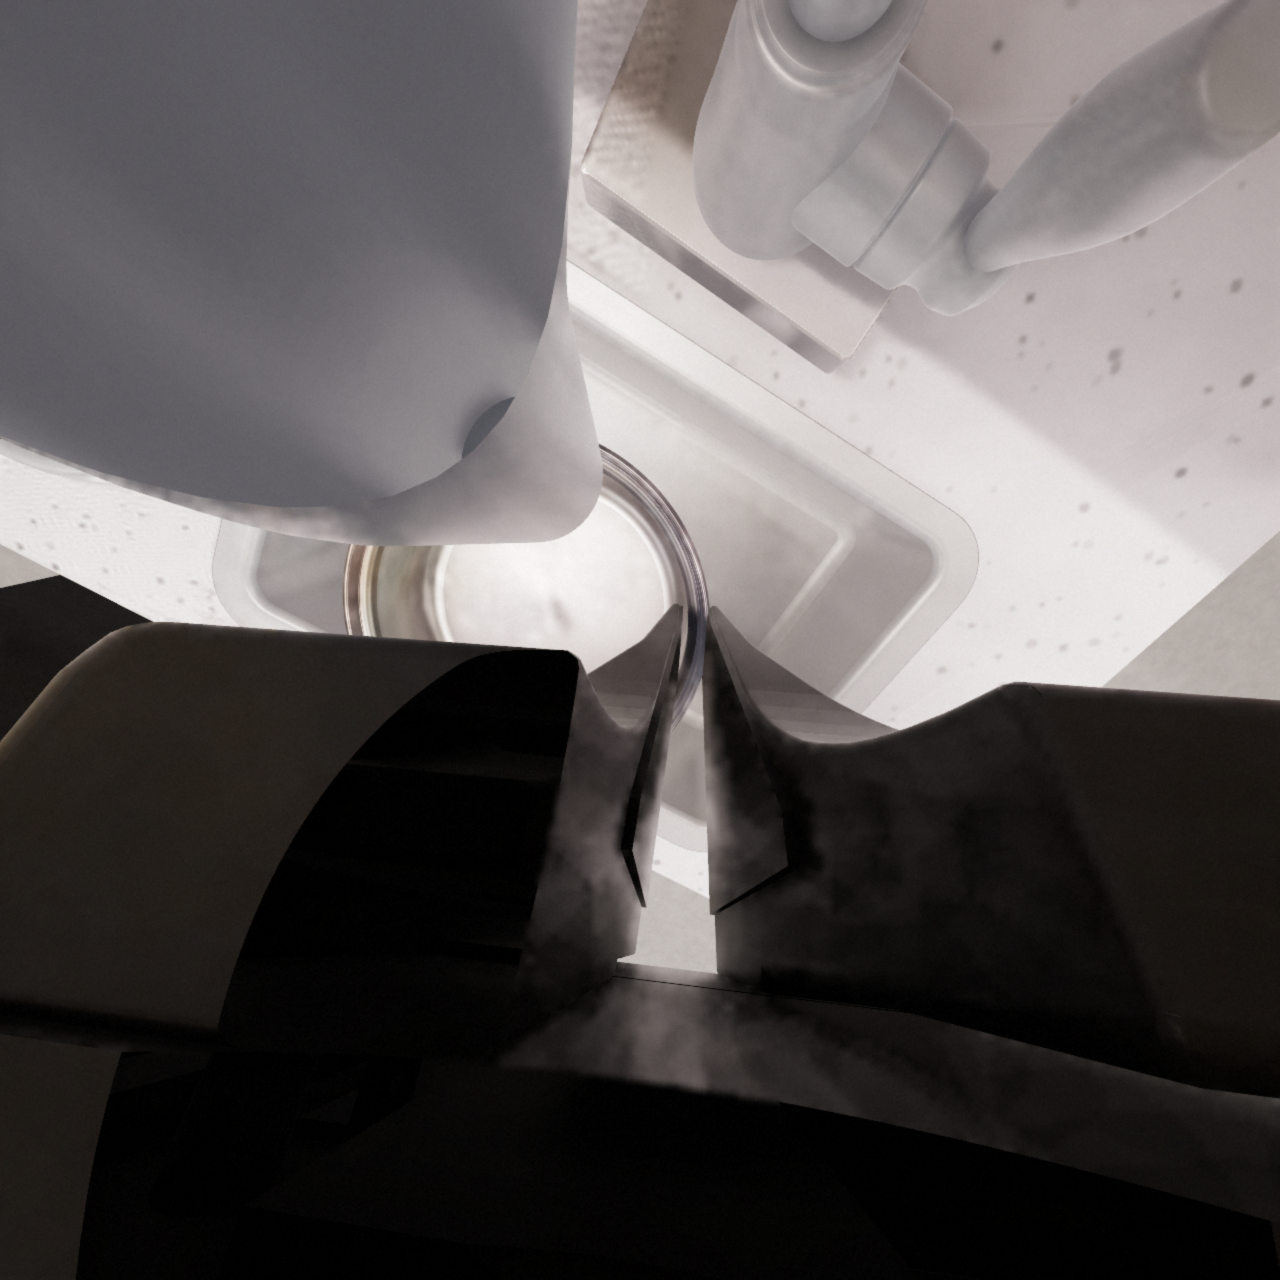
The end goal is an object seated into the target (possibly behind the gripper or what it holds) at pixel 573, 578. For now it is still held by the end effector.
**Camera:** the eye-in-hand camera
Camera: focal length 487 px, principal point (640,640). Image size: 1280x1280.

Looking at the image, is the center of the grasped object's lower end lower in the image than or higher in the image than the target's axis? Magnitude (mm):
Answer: Higher, 0.6 mm
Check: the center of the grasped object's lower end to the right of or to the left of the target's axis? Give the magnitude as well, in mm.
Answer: Left, 0.1 mm
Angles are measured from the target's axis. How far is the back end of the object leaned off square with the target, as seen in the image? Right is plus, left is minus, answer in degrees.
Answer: -2°
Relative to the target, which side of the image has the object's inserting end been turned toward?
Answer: Right
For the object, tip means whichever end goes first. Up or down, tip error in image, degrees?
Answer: Down 8°
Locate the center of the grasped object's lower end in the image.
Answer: (552,604)
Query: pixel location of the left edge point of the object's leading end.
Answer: (431,601)
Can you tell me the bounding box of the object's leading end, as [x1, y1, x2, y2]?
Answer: [431, 472, 677, 721]
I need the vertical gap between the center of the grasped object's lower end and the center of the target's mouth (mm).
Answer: 34.7 mm
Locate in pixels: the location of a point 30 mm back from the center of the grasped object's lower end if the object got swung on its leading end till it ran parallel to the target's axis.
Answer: (525,639)
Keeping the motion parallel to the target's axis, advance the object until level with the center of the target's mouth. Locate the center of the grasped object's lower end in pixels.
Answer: (573,576)
